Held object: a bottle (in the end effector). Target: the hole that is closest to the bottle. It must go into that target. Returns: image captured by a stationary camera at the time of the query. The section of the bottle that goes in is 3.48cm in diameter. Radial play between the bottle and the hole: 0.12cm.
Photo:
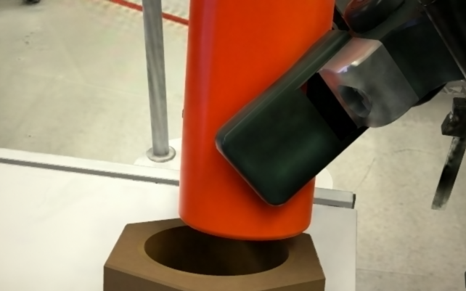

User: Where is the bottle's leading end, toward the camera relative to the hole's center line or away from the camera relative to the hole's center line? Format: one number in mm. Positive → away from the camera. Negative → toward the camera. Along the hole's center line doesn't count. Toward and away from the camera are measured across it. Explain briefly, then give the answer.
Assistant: Leading end at (243, 219), hole at (216, 247)
Gap along the axis ≈ 6.5 mm
Pushed straight in, it lands at (242, 242)
Its miss has a component of 6.1 px away from the camera
Scale that way ≈ 1.32 px/mm
Offset = 6.1 / 1.32 = 4.6 mm
So: 4.6
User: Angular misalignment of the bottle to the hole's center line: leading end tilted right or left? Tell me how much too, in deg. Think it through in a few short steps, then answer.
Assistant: Leading end at (243, 219)
50 mm back along its center line: (260, 24)
If it were straight, that would be at (256, 24)
The difference has a component of 3.7 px right
At about 4.1 px/mm, that's 3.7 / 4.1 = 0.9 mm
Its rear end leans asin(0.9 / 50) = 1° that way, so its leading end points left
So: 1° left
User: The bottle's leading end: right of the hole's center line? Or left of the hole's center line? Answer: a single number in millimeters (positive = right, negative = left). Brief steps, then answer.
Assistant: Leading end at (243, 219), hole at (216, 247)
Gap along the axis ≈ 6.5 mm
Pushed straight in, it lands at (242, 242)
Its miss has a component of 25.2 px right
Scale that way ≈ 3.82 px/mm
Offset = 25.2 / 3.82 = 6.6 mm
So: 6.6
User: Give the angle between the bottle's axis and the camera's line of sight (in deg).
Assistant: 72
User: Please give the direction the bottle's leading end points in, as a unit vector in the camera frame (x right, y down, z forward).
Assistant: [-0.08, 0.97, 0.24]
